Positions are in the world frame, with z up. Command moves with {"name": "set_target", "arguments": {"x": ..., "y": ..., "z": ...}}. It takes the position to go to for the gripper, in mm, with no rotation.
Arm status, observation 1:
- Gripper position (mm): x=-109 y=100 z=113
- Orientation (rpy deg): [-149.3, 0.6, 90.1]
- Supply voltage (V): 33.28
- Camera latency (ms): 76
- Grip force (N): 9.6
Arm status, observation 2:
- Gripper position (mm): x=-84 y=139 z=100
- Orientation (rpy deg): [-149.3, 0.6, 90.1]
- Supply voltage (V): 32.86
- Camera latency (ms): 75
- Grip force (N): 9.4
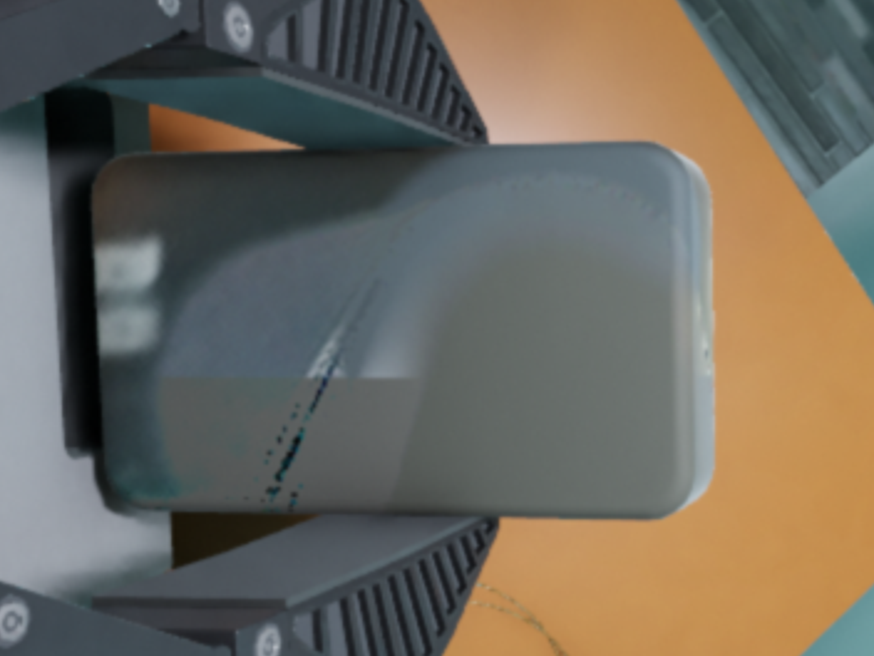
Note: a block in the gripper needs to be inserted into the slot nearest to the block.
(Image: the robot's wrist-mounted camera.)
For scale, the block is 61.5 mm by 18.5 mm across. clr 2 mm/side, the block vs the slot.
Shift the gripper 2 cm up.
{"name": "set_target", "arguments": {"x": -84, "y": 139, "z": 120}}
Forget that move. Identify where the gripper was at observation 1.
x=-109 y=100 z=113
